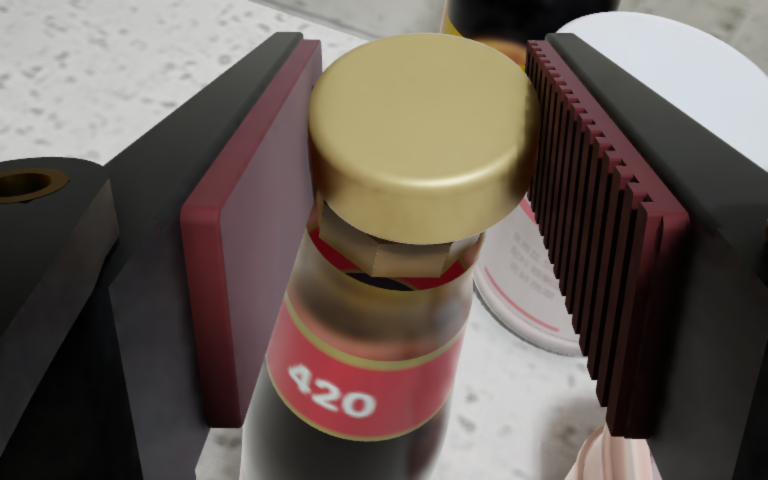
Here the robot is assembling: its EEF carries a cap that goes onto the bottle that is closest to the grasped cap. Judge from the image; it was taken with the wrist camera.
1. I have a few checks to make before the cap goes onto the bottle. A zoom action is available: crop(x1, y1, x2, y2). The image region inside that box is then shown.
crop(240, 30, 650, 440)
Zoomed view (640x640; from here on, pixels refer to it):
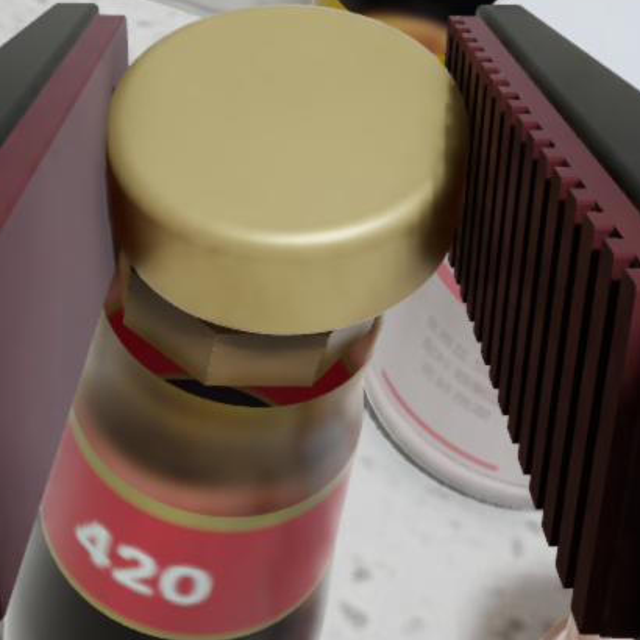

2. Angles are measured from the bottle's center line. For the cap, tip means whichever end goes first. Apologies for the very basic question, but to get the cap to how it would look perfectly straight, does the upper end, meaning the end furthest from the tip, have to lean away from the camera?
Yes

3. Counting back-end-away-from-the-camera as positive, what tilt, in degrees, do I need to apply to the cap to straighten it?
2 degrees
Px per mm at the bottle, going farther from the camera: 7.1
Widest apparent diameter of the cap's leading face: 343 px
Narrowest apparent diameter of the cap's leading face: 245 px
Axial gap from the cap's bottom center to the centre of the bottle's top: 4.8 mm

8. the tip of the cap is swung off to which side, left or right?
right

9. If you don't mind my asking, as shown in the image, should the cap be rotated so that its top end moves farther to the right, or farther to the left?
Its top end should move 10° farther to the right.
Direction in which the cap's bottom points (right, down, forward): [0.02, 0.63, 0.78]
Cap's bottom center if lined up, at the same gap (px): (265, 199)
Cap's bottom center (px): (284, 203)
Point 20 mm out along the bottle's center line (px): (296, 77)
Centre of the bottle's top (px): (257, 233)
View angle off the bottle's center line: 45 degrees
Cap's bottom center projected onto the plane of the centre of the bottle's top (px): (275, 236)
